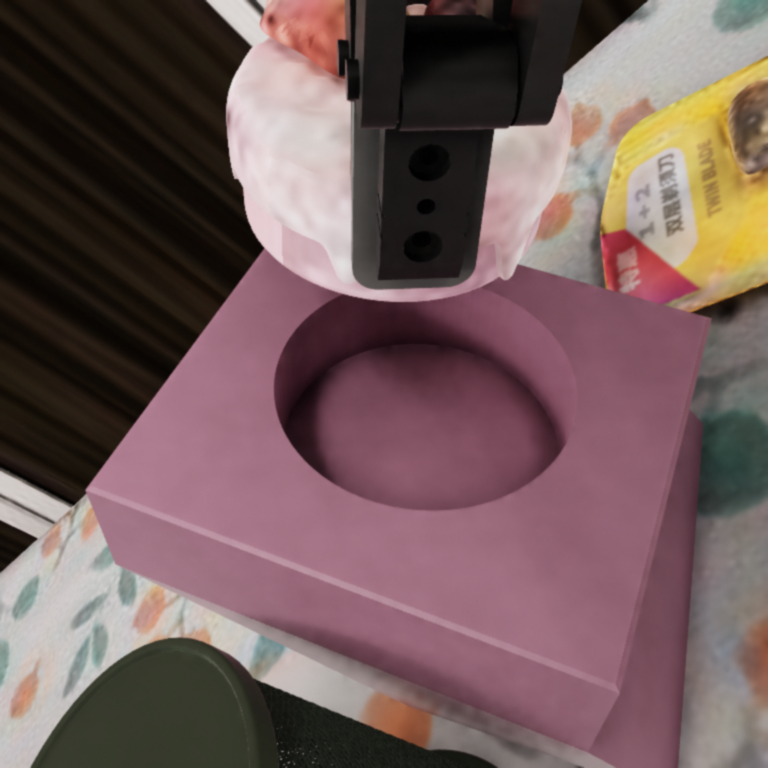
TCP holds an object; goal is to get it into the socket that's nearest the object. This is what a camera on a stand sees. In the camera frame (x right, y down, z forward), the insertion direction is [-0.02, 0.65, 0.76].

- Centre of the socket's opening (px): [425, 382]
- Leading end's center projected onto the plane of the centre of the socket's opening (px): [388, 321]
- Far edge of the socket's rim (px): [429, 278]
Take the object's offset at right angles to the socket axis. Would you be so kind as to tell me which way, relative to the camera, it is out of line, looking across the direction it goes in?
Away from the camera
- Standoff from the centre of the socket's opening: 35.3 mm
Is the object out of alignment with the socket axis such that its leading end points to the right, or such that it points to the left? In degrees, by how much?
2° left
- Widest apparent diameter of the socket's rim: 304 px
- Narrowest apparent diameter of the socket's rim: 230 px
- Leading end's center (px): [392, 205]
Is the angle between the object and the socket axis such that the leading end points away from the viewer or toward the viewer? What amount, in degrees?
1° toward
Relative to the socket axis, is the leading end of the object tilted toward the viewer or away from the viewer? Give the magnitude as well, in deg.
1° toward
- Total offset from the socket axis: 20.8 mm
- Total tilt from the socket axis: 2°
